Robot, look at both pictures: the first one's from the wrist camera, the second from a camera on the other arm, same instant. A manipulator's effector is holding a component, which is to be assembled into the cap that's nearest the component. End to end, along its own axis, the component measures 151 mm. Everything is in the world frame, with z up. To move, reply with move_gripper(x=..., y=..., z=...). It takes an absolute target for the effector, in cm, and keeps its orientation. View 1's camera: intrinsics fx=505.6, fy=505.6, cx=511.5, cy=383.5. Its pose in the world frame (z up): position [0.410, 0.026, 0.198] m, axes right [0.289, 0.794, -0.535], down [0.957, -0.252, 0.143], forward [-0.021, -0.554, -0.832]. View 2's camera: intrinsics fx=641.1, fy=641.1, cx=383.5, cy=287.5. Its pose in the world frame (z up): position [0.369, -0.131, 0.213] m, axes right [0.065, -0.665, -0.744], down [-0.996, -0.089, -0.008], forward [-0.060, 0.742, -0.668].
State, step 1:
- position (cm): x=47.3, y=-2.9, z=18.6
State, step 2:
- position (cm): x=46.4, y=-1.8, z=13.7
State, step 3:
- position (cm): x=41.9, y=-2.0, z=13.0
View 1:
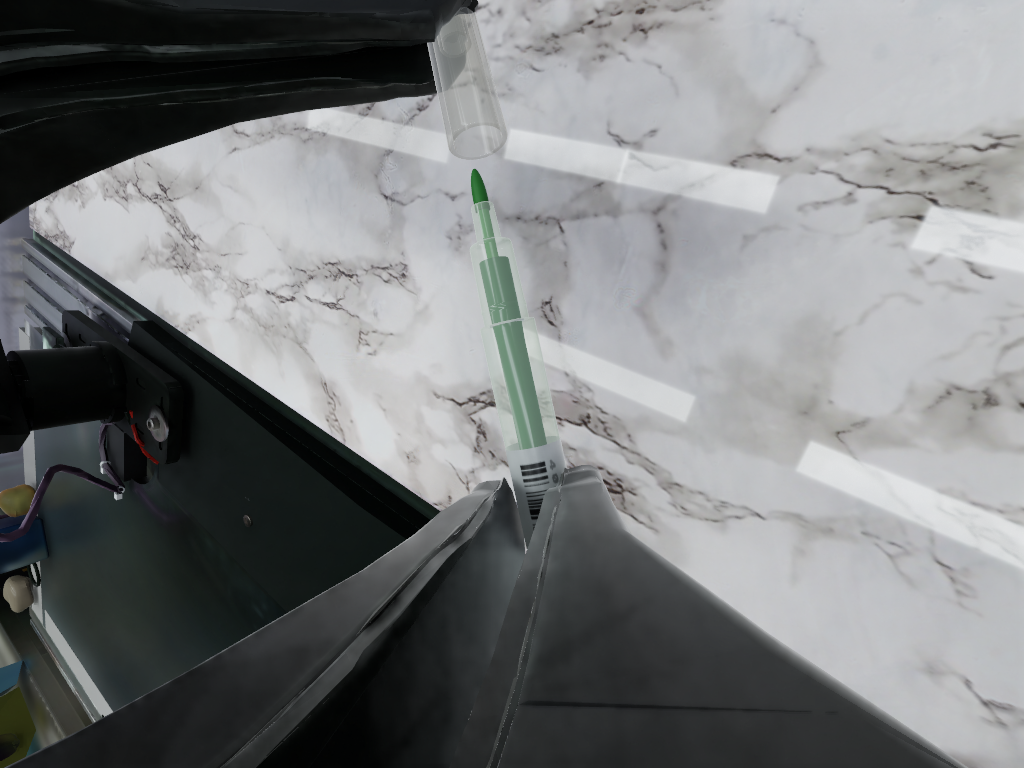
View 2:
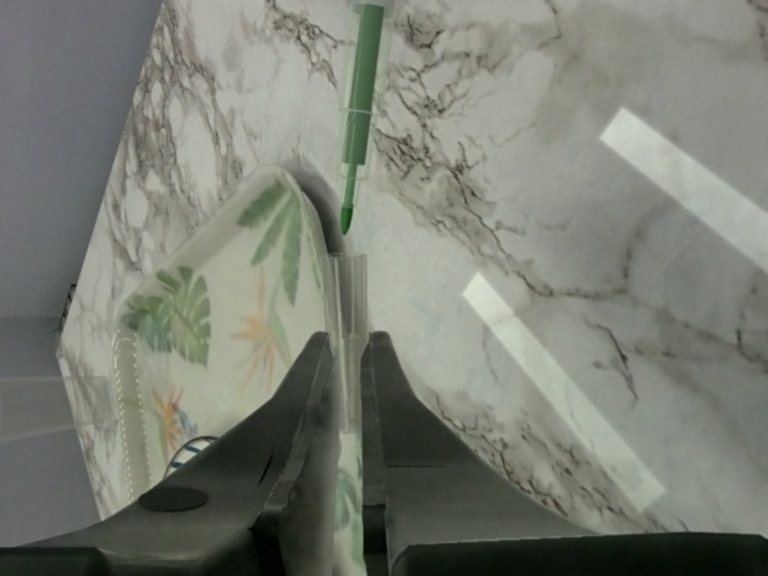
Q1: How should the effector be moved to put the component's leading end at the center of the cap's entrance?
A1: move_gripper(x=41.5, y=-1.9, z=12.9)
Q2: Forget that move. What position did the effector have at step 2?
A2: x=46.4, y=-1.8, z=13.7
